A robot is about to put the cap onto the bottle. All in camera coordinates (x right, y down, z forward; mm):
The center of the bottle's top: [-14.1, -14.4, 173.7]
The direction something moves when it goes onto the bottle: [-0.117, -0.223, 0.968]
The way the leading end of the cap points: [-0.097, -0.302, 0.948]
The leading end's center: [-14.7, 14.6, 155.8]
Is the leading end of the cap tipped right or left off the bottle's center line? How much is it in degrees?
Right, 1.1 deg
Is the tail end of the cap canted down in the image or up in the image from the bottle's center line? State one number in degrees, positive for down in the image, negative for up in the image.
4.6
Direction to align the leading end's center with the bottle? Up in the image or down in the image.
Up
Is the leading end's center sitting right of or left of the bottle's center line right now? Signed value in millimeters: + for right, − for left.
-3.4
